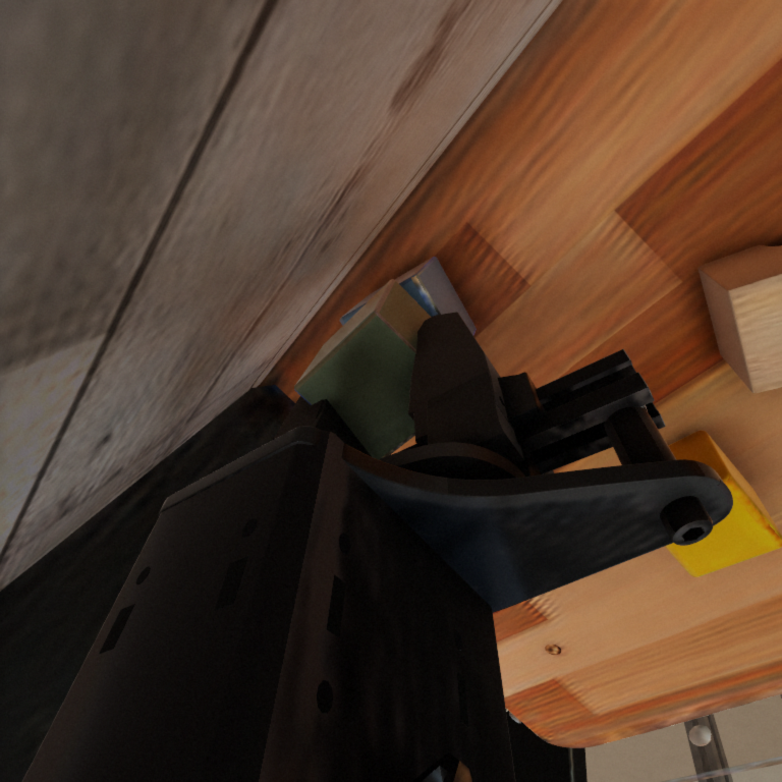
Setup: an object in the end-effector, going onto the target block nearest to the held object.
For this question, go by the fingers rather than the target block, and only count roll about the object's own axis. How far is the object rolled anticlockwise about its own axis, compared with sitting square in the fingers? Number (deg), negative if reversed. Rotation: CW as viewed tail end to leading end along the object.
12
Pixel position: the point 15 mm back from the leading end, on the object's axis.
(385, 369)
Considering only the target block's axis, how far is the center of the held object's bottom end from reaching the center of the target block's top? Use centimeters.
0.76 cm
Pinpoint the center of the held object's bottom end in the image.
(392, 348)
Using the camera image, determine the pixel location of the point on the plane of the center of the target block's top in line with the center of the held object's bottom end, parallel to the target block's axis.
(399, 339)
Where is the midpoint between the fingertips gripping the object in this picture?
(395, 374)
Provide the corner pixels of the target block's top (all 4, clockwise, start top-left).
(336, 319), (415, 273), (465, 360), (386, 397)
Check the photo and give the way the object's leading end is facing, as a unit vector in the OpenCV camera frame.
[0.13, -0.45, 0.88]
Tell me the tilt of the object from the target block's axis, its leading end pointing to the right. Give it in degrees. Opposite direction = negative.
-8
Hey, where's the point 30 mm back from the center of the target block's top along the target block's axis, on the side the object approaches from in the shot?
(368, 380)
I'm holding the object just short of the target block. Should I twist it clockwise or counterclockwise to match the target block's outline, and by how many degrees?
Clockwise, 12 degrees.
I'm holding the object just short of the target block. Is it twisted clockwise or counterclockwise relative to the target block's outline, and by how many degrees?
Counterclockwise, 12 degrees.
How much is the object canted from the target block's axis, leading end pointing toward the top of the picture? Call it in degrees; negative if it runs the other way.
0
